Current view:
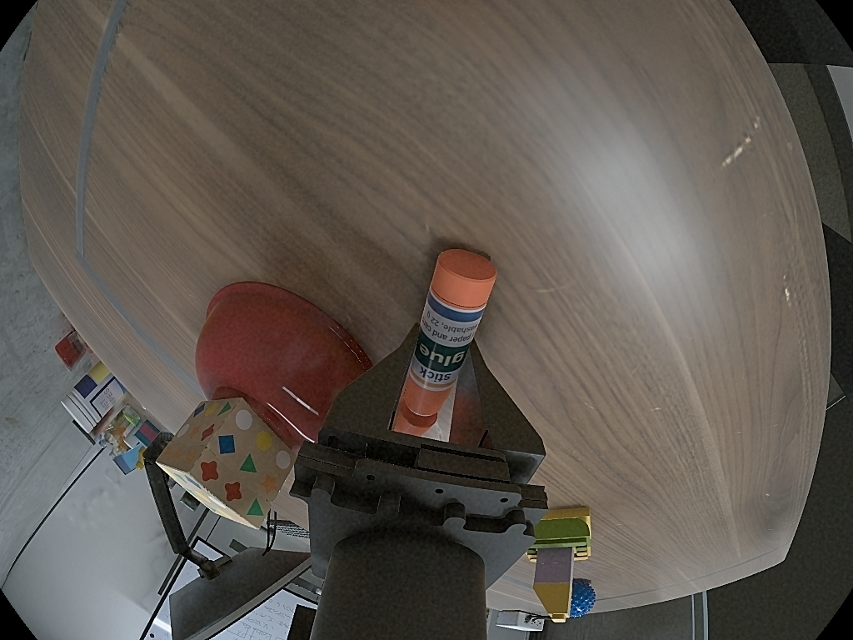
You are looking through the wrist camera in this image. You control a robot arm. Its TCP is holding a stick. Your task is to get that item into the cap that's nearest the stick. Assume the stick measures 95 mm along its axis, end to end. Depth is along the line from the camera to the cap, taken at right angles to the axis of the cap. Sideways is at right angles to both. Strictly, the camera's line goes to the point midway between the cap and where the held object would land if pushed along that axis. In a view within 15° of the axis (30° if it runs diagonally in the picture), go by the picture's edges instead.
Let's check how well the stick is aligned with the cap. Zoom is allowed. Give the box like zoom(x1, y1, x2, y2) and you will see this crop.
zoom(350, 300, 530, 480)
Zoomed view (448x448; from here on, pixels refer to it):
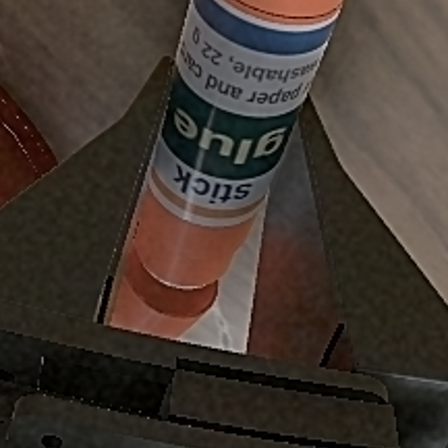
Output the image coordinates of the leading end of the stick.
(181, 255)
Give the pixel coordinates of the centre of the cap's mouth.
(171, 270)
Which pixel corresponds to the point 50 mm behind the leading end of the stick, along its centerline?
(231, 103)
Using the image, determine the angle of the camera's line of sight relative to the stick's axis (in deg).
39°
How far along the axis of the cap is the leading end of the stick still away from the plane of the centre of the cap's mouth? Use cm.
0.48 cm
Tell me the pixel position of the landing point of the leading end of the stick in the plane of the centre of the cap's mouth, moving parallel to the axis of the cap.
(172, 264)
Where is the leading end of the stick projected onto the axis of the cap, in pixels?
(180, 261)
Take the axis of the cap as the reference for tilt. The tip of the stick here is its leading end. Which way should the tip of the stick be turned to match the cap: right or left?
Left
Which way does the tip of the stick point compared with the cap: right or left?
Right
